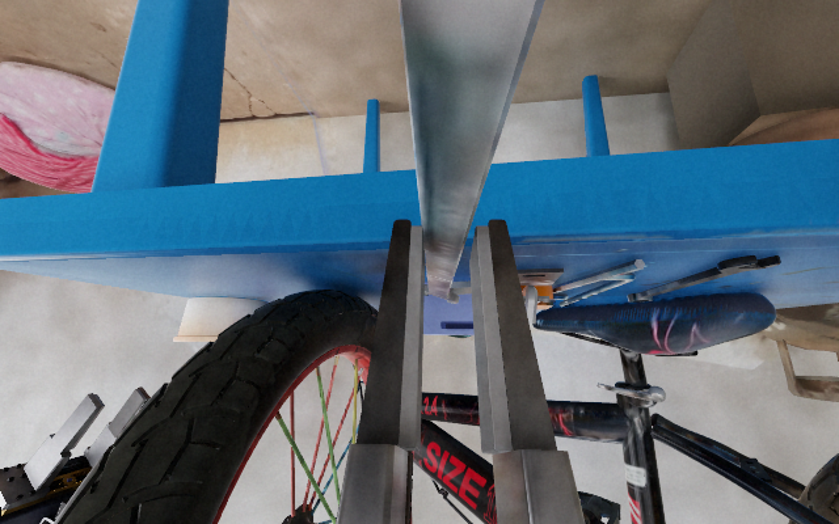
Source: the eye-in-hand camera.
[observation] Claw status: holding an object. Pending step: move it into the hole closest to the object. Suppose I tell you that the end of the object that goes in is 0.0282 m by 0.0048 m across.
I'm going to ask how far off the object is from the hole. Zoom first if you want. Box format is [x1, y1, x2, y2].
[370, 250, 510, 390]
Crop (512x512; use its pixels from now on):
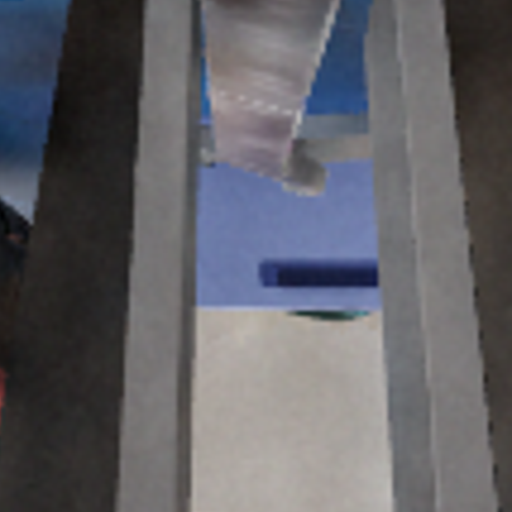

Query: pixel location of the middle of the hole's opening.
[325, 274]

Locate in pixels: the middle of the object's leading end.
[250, 167]

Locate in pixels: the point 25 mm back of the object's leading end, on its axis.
[251, 151]

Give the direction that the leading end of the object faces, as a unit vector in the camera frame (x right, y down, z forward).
[0.04, 0.22, 0.98]

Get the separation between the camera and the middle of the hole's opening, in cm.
26.8 cm

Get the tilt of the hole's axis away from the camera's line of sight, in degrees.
4.0

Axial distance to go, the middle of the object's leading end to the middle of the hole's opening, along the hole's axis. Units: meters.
Can't tell exactly from nearly end-on: roughly 0.0360 to 0.0630 m. A side view would help.

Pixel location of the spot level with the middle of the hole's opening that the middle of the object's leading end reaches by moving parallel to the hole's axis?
[273, 193]

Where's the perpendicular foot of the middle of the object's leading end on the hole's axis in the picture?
[311, 263]

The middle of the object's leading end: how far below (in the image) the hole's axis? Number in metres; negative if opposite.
-0.0182

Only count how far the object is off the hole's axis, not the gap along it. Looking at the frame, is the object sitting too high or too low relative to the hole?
Too high

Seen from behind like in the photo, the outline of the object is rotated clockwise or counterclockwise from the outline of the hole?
clockwise

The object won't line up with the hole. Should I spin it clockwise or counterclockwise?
Spin it 17.3° counterclockwise.

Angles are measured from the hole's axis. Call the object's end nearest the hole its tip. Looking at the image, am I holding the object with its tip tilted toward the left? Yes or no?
Yes

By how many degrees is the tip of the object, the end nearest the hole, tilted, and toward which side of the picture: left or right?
7.5° to the left
